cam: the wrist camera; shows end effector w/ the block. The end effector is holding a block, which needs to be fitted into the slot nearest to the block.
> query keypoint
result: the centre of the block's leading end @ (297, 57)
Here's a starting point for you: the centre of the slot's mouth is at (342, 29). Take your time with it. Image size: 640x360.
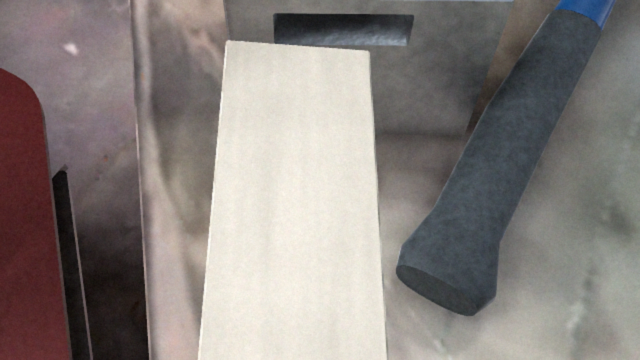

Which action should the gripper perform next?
Turn the block 5 degrees anticlockwise, as seen from its tail end. Move the block 15 mm to the right and 10 mm further from the camera. Then push it straight in.
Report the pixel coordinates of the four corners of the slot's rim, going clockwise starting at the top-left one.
(272, 13), (414, 14), (408, 45), (274, 44)
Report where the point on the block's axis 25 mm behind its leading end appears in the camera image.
(296, 120)
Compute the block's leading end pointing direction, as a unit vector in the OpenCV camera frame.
[-0.01, -0.86, 0.52]
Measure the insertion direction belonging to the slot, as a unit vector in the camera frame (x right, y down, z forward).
[-0.02, -0.86, 0.52]
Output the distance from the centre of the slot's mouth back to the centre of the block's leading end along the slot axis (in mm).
21
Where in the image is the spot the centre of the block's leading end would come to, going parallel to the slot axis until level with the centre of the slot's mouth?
(297, 8)
